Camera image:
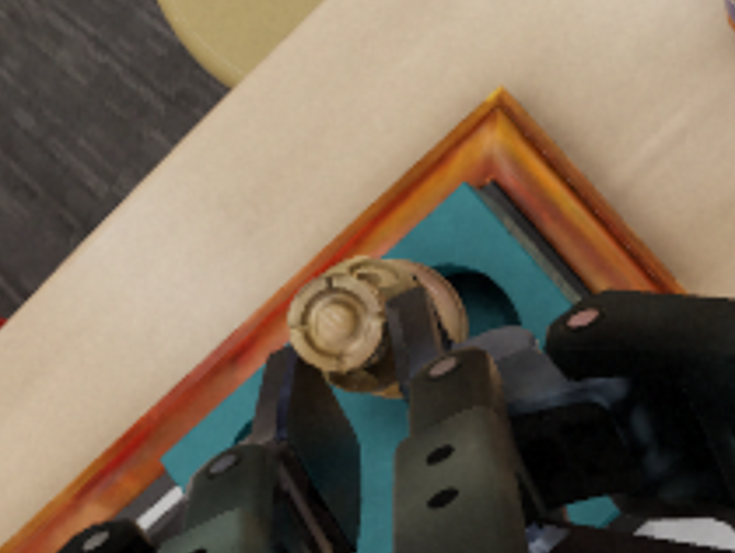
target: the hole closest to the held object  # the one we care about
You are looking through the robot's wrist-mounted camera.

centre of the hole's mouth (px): (449, 337)
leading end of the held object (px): (399, 329)
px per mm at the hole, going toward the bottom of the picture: 4.5
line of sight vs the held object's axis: 8.0°
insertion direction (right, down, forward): [0.31, 0.14, 0.94]

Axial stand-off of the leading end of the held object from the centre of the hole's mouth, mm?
Can't tell exactly when looking along the axis: probably 0 to 16 mm. A look from the side would settle it.
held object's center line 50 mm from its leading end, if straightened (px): (316, 316)
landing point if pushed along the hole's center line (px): (409, 330)

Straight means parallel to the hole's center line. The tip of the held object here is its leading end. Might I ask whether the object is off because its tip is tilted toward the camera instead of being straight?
No

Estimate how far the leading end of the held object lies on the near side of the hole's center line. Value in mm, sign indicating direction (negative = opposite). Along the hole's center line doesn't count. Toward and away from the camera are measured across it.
-9.4
